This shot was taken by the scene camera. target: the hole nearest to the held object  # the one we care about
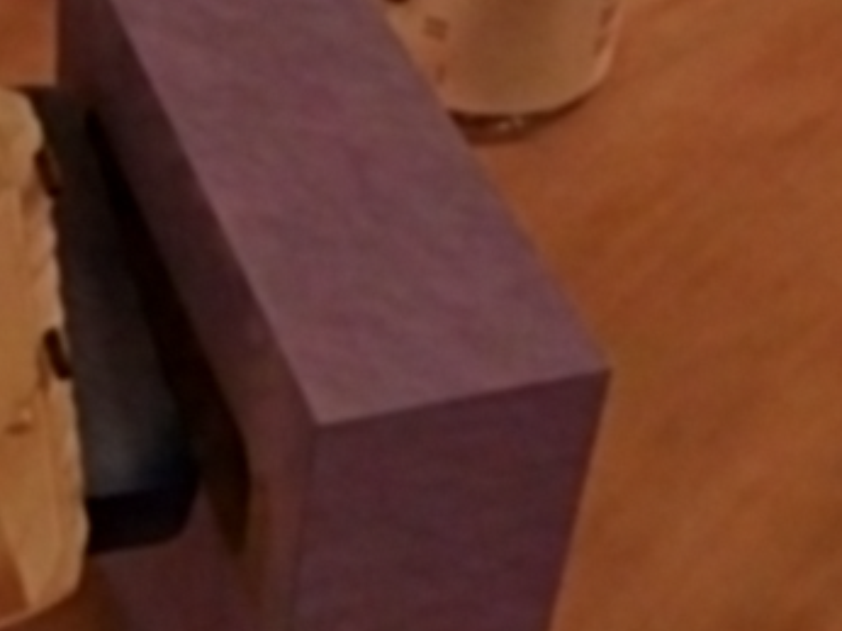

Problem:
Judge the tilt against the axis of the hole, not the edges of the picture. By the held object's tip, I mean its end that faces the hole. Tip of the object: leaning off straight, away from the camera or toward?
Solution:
Away
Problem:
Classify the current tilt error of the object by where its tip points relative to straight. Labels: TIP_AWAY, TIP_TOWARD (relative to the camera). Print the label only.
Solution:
TIP_AWAY
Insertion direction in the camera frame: [0.94, -0.16, 0.29]
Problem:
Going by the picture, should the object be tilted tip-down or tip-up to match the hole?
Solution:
tip-up
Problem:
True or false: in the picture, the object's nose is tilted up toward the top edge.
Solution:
False
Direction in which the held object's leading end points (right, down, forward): [0.93, -0.10, 0.34]
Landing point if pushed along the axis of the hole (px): (151, 294)
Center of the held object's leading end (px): (130, 298)
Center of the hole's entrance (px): (158, 317)
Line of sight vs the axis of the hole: 76.2°
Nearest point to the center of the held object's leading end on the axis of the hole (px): (137, 320)
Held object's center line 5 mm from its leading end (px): (98, 302)
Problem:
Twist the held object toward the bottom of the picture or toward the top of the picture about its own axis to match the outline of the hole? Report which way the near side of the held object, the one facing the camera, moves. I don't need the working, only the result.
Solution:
Up
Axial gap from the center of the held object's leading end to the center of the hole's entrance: 3.3 mm
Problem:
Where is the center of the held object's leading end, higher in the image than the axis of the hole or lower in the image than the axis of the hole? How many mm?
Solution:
Higher, 3.5 mm
